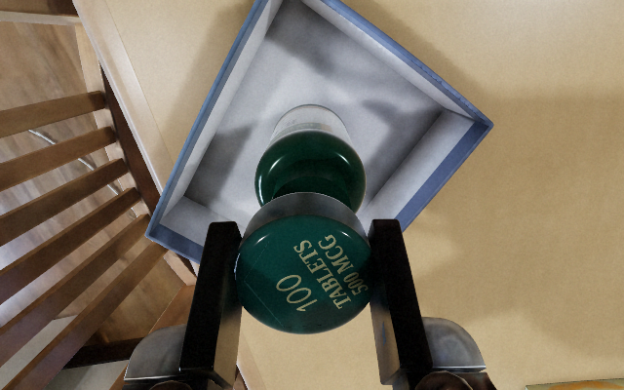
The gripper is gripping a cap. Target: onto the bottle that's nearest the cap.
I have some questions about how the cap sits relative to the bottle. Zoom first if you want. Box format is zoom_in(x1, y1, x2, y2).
zoom_in(190, 70, 400, 280)
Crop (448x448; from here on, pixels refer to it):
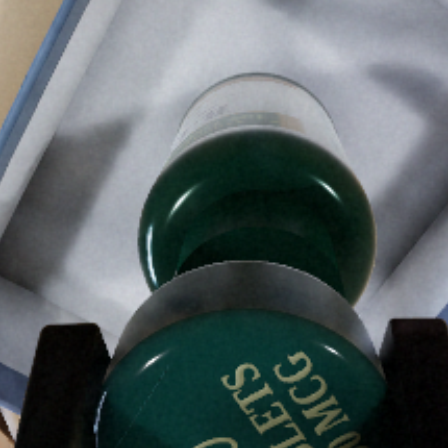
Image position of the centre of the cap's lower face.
(245, 379)
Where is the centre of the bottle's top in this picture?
(257, 308)
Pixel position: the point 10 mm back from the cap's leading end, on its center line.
(245, 419)
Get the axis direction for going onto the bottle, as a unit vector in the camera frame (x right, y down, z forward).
[-0.01, -0.42, 0.91]
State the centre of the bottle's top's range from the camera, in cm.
11.6 cm
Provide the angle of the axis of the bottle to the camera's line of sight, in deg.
28
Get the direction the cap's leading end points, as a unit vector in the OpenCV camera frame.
[-0.02, -0.39, 0.92]
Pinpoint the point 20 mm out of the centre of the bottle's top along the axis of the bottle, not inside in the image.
(258, 372)
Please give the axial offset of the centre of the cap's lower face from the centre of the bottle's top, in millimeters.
19.0
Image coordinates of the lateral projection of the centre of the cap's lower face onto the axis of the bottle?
(258, 369)
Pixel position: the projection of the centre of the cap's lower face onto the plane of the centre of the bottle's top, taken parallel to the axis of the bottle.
(247, 317)
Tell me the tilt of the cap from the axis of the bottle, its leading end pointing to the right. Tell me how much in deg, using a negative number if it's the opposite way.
-1
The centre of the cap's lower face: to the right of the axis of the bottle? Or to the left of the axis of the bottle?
Left
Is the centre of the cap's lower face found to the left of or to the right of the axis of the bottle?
Left
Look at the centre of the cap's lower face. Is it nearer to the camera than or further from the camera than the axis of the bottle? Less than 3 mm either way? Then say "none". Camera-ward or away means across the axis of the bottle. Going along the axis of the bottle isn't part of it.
none
